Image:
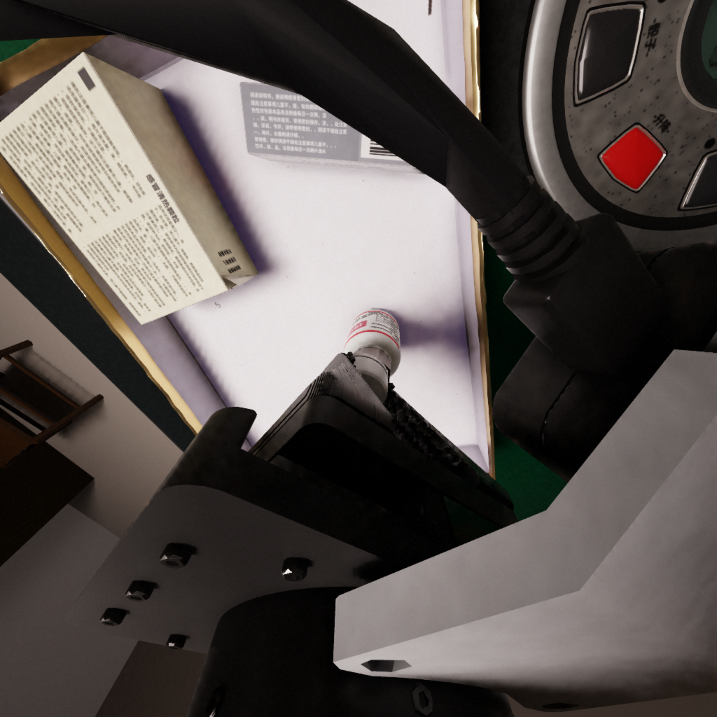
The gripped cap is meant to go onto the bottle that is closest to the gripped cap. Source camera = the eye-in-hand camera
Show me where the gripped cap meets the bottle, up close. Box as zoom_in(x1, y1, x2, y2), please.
zoom_in(300, 310, 410, 420)
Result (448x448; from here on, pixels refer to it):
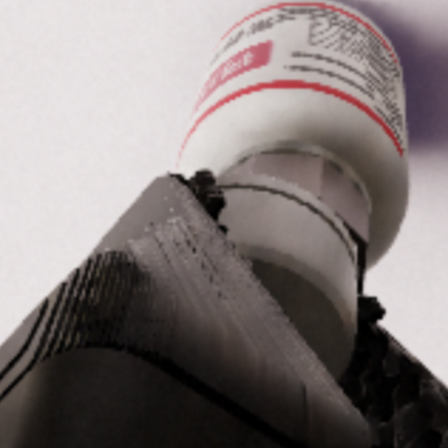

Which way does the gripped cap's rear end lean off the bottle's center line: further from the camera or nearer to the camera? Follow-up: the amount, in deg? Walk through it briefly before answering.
Leading end at (245, 263)
10 mm back along its center line: (239, 314)
If it were straight, that would be at (237, 308)
The difference has a component of 5.3 px further from the camera
At about 6.39 px/mm, that's 5.3 / 6.39 = 0.8 mm
Its rear end leans asin(0.8 / 10) = 5° that way, so its leading end points nearer to the camera
So: 5° further

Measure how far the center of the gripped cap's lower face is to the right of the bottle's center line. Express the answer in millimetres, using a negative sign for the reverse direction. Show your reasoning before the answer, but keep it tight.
Leading end at (245, 263), bottle at (281, 266)
Gap along the axis ≈ 3.3 mm
Pushed straight on, it lands at (247, 249)
Its miss has a component of 36.4 px to the left
Scale that way ≈ 7.32 px/mm
Offset = 36.4 / 7.32 = 5.0 mm
So: -5.0

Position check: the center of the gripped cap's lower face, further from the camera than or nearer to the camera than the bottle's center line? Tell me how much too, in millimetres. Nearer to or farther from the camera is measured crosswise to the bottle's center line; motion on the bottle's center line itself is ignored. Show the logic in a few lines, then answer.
Leading end at (245, 263), bottle at (281, 266)
Gap along the axis ≈ 3.3 mm
Pushed straight on, it lands at (247, 249)
Its miss has a component of 11.5 px nearer to the camera
Scale that way ≈ 6.08 px/mm
Offset = 11.5 / 6.08 = 1.9 mm
So: 1.9 mm nearer
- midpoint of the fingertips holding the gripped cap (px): (235, 273)
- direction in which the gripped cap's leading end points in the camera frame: [0.08, -0.58, 0.81]
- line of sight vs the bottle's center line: 35°
